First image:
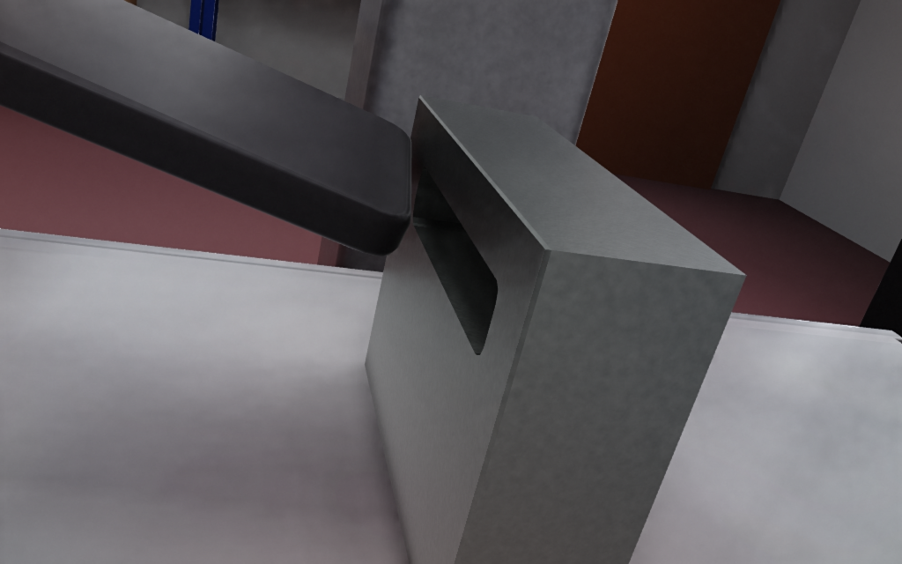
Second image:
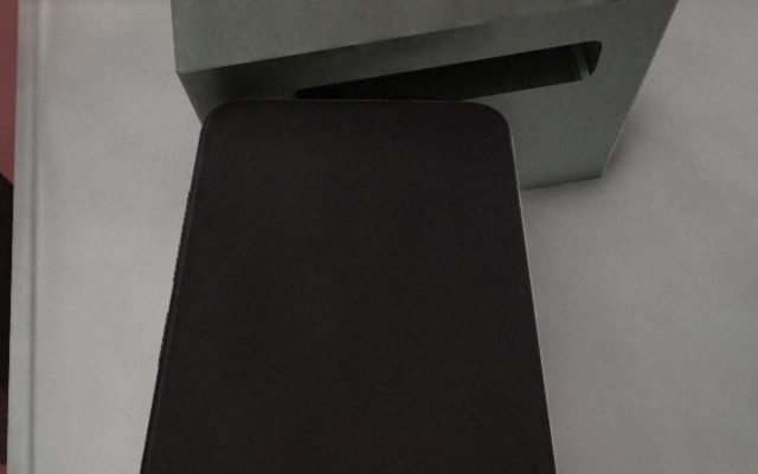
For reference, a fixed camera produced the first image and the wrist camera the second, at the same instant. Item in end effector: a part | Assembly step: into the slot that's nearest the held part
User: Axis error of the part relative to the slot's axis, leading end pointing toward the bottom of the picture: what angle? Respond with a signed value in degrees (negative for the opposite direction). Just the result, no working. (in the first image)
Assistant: +15

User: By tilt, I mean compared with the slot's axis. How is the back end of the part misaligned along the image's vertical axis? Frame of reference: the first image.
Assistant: Tilted up

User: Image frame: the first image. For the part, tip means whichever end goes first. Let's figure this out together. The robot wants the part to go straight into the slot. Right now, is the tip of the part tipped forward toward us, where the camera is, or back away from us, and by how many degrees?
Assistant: Forward toward us, 3 degrees.

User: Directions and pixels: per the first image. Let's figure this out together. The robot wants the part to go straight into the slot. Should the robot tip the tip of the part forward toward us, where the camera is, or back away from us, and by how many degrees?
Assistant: Back away from us, 3 degrees.

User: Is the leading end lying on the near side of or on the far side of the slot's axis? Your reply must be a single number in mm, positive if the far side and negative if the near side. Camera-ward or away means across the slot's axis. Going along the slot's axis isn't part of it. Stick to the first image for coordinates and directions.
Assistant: +20.9

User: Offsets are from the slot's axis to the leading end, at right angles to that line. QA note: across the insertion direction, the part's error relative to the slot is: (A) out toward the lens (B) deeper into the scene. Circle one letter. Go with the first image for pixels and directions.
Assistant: B

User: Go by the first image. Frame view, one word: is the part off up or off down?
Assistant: up

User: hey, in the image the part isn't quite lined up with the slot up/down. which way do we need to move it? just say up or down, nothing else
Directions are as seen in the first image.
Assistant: down

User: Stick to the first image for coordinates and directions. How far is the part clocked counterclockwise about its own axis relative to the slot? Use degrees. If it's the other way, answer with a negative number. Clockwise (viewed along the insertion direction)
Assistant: -5
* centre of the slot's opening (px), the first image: (446, 245)
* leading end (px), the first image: (406, 190)
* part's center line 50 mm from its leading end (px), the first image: (223, 110)
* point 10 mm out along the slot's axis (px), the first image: (406, 240)
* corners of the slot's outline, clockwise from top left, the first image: (422, 163), (500, 286), (479, 363), (410, 219)
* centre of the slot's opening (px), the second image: (445, 84)
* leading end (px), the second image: (356, 111)
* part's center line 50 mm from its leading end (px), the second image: (353, 280)
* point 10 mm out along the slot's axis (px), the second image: (452, 117)
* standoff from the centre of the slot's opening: 6.8 mm
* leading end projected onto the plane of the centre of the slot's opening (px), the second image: (352, 89)
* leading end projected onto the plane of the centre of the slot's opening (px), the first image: (431, 193)

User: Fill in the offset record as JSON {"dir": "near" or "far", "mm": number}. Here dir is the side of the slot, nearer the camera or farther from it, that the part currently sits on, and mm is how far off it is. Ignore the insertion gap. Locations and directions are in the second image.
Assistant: {"dir": "near", "mm": 7.2}

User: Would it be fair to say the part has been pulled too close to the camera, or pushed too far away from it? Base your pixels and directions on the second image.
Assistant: pulled

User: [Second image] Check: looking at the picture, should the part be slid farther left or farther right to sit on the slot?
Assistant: Farther right

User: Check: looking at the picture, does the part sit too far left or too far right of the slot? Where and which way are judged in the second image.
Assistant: Too far left
